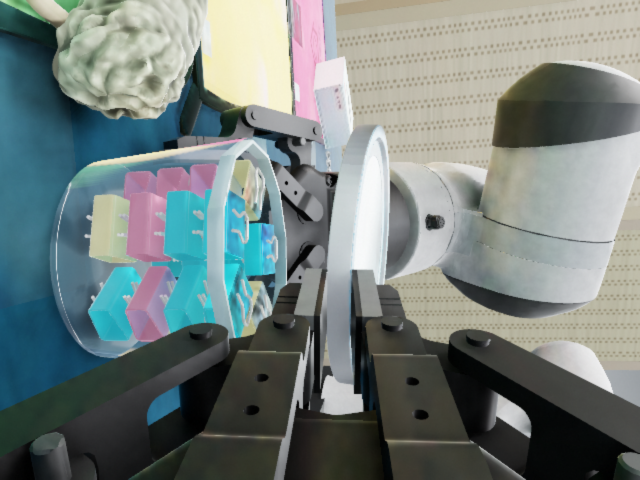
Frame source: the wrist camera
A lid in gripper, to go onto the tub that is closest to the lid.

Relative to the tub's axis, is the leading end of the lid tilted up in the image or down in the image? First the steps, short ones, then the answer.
Leading end at (354, 253)
10 mm back along its center line: (378, 255)
If it were straight, that would be at (379, 252)
The difference has a component of 2.6 px down in the image
At about 2.42 px/mm, that's 2.6 / 2.42 = 1.1 mm
Its rear end leans asin(1.1 / 10) = 6° that way, so its leading end points up in the image
So: Up
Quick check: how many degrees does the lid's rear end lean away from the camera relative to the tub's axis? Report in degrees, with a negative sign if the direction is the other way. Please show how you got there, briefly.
If it were straight, the lid would be seen about 84° from end-on
It's seen about 81° from end-on
Its rear end leans 84 - 81 = 3° towards the camera, so its leading end points away from the camera
So: -3
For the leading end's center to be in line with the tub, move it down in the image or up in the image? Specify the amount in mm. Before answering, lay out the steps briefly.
Leading end at (354, 253), tub at (262, 254)
Gap along the axis ≈ 40.5 mm
Pushed straight on, it lands at (261, 255)
Its miss has a component of 1.7 px down in the image
Scale that way ≈ 2.31 px/mm
Offset = 1.7 / 2.31 = 0.7 mm
So: Up, 0.7 mm
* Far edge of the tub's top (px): (287, 253)
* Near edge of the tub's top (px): (221, 254)
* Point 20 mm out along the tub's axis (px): (307, 252)
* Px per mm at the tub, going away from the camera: 0.7
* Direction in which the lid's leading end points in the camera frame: [-0.97, -0.07, 0.23]
